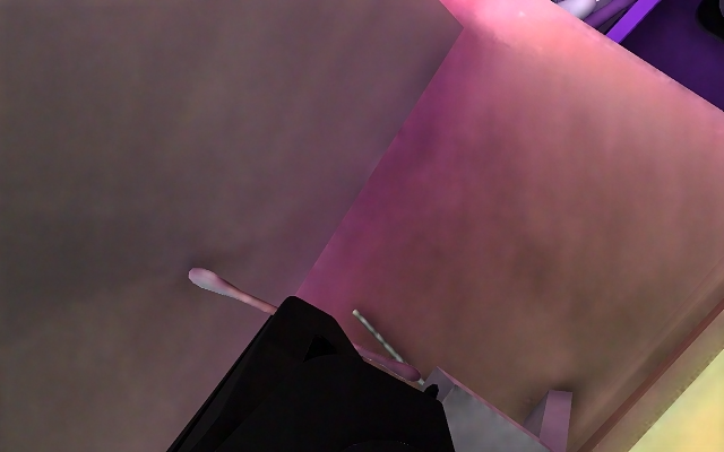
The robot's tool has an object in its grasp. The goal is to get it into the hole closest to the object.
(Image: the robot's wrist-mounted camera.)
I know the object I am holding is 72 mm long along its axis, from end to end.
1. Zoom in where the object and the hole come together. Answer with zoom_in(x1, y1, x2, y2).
zoom_in(330, 290, 470, 430)
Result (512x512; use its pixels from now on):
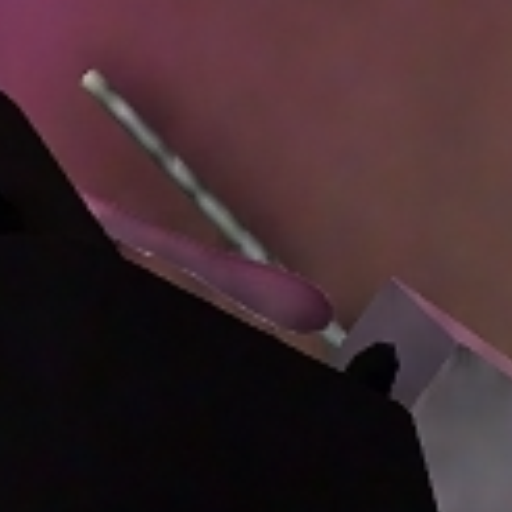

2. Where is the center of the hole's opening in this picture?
(362, 387)

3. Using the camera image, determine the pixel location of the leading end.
(327, 319)

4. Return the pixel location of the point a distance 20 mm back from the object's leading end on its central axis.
(127, 228)

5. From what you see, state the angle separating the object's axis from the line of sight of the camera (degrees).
51.2 deg

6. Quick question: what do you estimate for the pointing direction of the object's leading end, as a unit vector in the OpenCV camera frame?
[0.76, 0.44, 0.48]

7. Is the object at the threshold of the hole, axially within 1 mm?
yes

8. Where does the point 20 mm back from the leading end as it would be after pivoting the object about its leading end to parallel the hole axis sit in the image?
(126, 180)

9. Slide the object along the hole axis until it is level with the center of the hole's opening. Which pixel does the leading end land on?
(332, 322)

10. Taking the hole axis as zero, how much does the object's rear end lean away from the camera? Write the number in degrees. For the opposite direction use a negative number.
-11.4

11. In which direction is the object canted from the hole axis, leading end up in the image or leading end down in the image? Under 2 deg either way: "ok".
up

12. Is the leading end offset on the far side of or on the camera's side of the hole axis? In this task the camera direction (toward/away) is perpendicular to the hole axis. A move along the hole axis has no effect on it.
far side

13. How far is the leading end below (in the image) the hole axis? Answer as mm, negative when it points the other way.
-3

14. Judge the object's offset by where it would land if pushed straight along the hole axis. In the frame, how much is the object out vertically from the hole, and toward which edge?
3 mm, toward the top edge
